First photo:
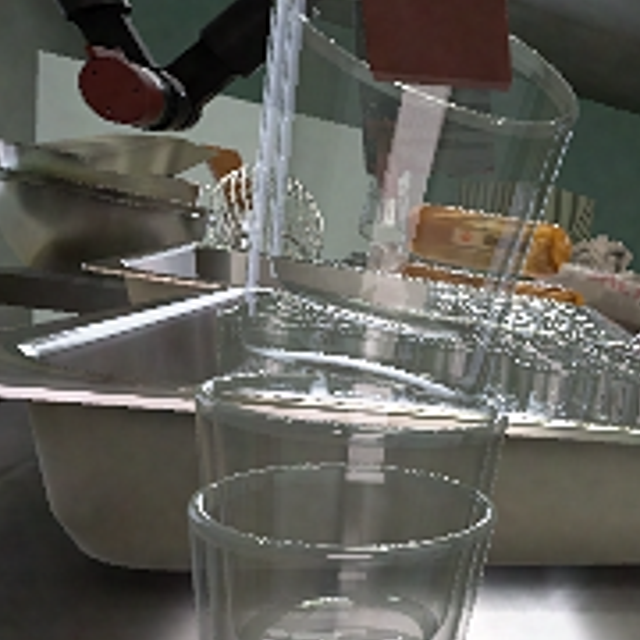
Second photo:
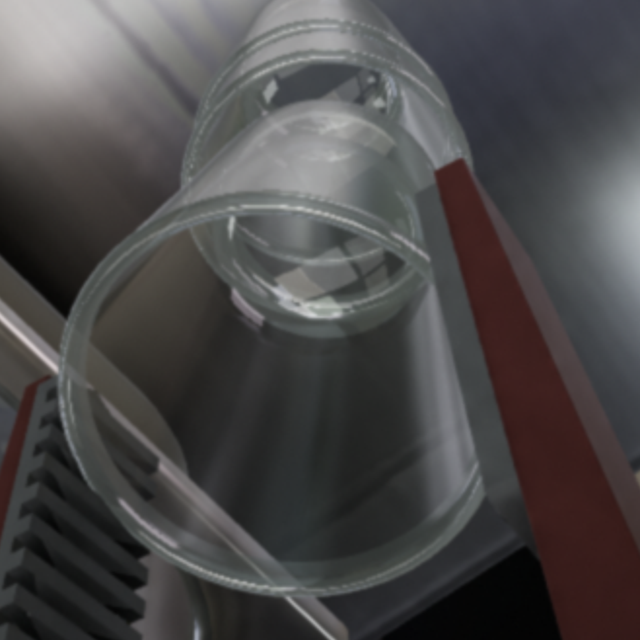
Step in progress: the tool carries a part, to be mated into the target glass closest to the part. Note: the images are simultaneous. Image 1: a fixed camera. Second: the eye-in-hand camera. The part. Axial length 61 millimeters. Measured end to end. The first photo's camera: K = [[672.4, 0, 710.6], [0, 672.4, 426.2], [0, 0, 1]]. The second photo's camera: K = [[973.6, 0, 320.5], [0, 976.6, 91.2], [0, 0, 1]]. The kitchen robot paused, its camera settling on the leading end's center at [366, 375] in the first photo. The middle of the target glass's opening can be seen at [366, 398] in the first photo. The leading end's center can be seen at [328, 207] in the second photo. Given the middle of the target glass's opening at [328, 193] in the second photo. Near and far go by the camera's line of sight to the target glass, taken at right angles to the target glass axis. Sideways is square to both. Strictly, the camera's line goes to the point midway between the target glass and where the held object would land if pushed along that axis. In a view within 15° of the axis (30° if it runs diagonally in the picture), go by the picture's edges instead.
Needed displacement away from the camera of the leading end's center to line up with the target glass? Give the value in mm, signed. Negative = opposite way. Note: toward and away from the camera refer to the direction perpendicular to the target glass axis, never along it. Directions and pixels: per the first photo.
-1
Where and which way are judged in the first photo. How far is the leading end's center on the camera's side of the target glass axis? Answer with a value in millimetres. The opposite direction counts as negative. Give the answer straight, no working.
-1
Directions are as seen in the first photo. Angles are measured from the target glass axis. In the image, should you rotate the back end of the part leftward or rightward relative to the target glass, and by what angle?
Leftward, 6.6°
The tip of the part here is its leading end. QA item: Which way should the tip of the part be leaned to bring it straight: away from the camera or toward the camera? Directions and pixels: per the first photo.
The tip should be leaned 4.1° away from the camera.
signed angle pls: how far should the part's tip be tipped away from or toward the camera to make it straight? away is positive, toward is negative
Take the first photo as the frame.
+4.1°
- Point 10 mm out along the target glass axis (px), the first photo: [372, 345]
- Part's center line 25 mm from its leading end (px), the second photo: [311, 273]
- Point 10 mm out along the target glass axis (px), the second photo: [329, 218]
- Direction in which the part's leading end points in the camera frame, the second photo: [0.11, -0.28, 0.95]
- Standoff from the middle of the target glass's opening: 4 mm
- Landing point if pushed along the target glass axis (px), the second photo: [327, 197]
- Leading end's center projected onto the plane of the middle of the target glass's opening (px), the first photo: [363, 397]
